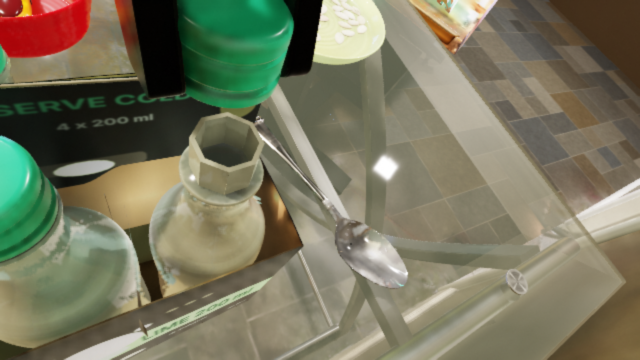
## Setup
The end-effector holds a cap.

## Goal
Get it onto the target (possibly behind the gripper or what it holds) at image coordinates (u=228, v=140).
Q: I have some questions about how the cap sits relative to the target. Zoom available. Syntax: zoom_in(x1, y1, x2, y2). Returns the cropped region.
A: zoom_in(90, 0, 370, 280)
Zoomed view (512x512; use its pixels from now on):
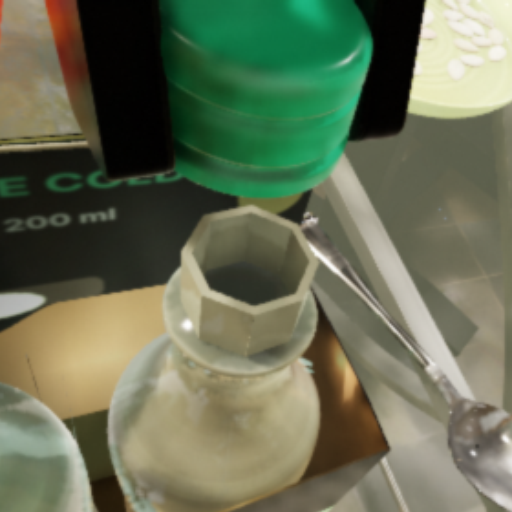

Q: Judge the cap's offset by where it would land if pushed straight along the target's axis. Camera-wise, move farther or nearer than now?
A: Nearer

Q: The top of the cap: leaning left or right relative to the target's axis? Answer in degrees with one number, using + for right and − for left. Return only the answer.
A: -1

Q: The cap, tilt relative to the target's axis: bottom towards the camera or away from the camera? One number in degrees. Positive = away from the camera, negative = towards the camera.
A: -1

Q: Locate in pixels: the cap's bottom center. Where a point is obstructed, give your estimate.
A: (245, 126)

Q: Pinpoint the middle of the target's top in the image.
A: (252, 257)

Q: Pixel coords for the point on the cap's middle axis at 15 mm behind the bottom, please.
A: (256, 18)

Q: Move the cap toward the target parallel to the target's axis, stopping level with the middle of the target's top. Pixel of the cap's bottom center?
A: (232, 227)

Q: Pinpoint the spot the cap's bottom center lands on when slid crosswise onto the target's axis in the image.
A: (270, 160)
